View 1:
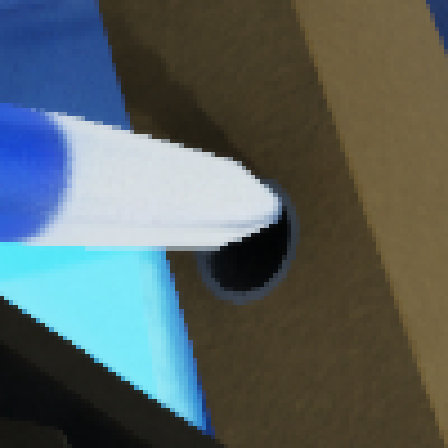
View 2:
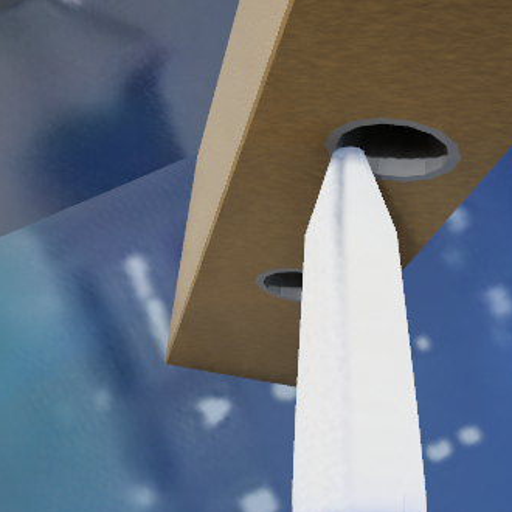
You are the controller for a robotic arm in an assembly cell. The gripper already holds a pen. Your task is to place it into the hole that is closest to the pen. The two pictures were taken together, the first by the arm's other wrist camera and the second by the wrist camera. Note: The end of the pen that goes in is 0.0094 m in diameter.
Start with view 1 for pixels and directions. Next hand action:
Tilt the pen's tail end 7 degrees toward the top of the picture and 4 degrees to the near side, pivoting on its leading end. Shift the pen 3.5 mm toward the bottom of the picture and 2.1 mm to the far side. Then guide it straight in.

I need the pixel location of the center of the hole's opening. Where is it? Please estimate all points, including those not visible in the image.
(246, 238)

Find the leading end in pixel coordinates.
(270, 209)

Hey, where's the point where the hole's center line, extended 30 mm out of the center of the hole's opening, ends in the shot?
(69, 179)

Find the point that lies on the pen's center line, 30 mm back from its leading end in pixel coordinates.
(64, 180)

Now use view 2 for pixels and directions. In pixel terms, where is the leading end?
(348, 154)

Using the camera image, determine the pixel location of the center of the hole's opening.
(392, 151)

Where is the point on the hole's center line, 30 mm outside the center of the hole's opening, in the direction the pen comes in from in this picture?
(354, 464)

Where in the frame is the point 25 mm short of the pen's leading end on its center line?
(356, 412)

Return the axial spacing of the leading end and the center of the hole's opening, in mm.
0.6 mm

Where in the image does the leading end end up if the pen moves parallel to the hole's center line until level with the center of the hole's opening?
(349, 148)

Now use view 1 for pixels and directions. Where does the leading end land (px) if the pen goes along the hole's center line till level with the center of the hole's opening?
(273, 210)

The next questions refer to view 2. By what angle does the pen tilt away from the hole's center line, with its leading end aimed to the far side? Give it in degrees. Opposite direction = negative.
1
